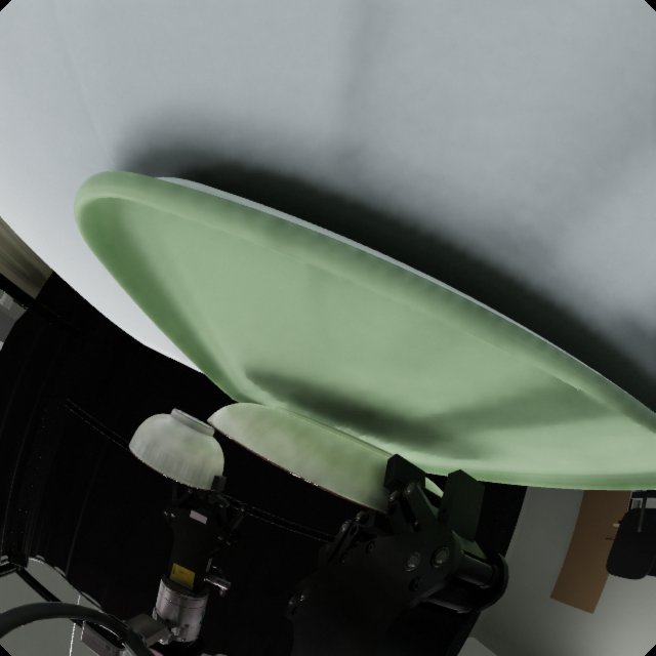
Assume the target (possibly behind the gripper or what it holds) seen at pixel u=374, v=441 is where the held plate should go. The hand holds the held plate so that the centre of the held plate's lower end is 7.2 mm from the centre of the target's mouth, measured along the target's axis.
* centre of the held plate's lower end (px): (345, 442)
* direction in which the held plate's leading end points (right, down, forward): [0.43, -0.82, 0.38]
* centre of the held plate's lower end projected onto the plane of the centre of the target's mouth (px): (348, 432)
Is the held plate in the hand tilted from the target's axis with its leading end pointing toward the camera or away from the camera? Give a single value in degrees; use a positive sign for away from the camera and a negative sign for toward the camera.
2
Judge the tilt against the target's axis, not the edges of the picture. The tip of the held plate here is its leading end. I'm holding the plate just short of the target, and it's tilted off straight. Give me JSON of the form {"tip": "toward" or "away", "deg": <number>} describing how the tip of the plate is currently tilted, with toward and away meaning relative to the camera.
{"tip": "away", "deg": 2}
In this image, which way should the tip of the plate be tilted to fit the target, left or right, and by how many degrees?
Left, 4 degrees
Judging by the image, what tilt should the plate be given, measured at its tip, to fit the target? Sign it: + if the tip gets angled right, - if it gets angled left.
-4°
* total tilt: 5°
